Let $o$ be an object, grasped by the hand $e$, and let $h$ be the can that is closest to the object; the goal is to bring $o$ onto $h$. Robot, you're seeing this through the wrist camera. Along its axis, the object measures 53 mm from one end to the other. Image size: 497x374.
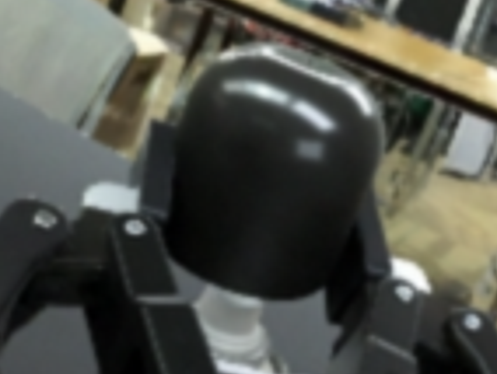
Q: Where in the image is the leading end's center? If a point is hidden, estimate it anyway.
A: [237, 241]

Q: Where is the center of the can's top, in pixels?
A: [236, 291]

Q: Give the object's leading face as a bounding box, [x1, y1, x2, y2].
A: [143, 190, 327, 300]

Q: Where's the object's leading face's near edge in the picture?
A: [216, 287]

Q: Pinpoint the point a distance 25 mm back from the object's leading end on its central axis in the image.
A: [270, 161]

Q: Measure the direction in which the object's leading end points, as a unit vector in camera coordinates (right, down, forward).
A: [-0.32, 0.92, 0.22]

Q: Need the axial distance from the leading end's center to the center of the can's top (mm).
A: 17

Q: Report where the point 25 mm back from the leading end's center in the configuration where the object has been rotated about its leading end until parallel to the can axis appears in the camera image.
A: [270, 159]

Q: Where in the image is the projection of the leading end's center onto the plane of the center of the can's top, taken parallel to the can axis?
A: [216, 292]

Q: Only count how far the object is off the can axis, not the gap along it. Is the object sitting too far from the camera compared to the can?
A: No

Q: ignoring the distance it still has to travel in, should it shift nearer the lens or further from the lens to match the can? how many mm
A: further from the lens, 5 mm

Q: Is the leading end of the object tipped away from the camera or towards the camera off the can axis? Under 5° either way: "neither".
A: neither

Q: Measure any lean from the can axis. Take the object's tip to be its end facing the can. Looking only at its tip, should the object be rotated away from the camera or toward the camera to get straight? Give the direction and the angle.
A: Toward the camera, 3°
